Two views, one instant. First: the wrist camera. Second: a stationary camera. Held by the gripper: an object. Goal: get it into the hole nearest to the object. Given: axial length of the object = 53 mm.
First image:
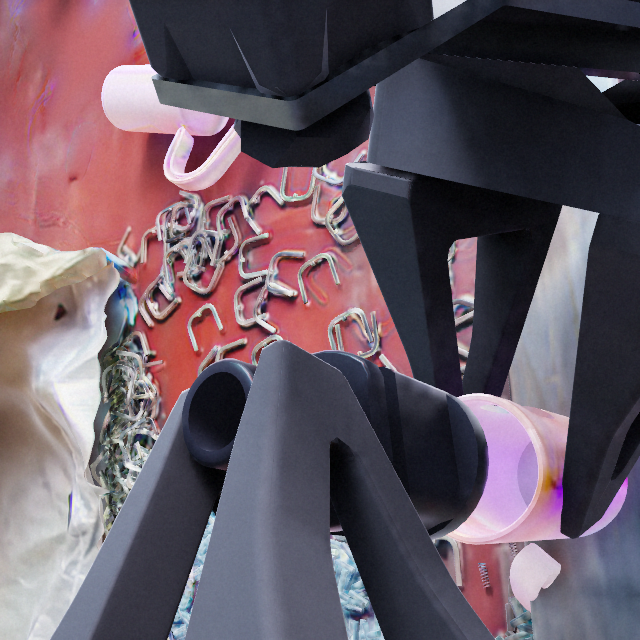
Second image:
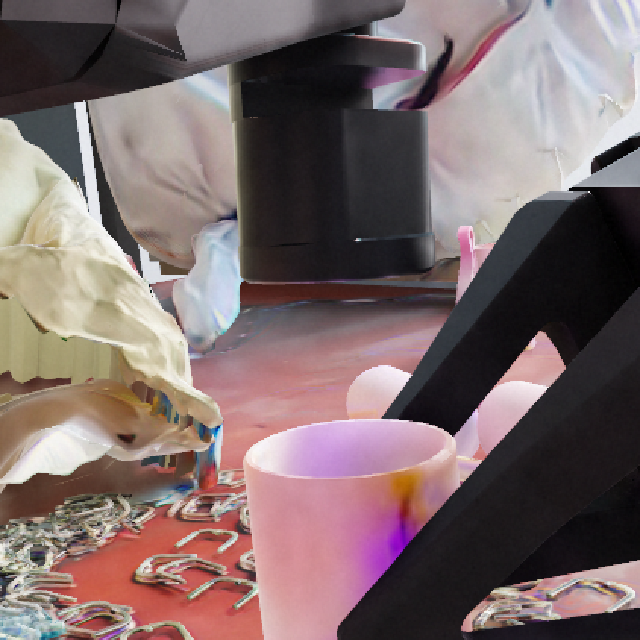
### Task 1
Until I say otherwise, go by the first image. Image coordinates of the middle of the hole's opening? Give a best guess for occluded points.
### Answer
(472, 467)
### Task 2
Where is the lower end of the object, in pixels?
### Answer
(421, 463)
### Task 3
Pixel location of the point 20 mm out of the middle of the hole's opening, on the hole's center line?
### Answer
(426, 462)
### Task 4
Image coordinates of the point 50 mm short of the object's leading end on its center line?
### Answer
(230, 414)
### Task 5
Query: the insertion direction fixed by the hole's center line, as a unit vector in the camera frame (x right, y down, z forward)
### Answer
[0.60, 0.20, 0.78]
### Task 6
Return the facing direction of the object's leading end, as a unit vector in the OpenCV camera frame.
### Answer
[0.61, 0.27, 0.75]
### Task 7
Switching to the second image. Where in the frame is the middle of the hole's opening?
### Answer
(347, 446)
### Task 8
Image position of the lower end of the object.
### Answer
(336, 276)
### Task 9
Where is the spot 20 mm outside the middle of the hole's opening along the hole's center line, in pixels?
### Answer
(333, 313)
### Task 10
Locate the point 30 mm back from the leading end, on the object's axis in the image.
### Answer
(325, 60)
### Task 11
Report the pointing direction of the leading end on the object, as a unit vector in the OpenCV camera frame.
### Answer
[0.07, 0.99, 0.10]
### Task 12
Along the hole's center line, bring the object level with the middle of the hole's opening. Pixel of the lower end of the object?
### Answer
(354, 450)
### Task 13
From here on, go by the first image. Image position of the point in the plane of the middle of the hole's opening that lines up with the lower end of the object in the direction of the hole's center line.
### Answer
(482, 469)
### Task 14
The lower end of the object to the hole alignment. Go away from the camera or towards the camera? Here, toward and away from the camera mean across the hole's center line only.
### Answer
Away
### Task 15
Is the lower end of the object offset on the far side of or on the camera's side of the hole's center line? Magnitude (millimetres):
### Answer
Camera's side, 2 mm
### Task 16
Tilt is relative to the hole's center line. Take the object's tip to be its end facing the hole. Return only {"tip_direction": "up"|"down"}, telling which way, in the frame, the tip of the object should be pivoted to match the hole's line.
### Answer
{"tip_direction": "up"}
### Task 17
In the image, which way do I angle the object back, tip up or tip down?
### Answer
Tip up
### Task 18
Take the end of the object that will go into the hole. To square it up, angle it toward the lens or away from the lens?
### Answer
Away from the lens
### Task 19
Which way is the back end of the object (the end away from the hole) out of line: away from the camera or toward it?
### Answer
Away from the camera
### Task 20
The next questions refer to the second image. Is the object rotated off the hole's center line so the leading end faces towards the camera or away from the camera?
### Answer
Towards
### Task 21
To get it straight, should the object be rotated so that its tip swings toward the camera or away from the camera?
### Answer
Away from the camera
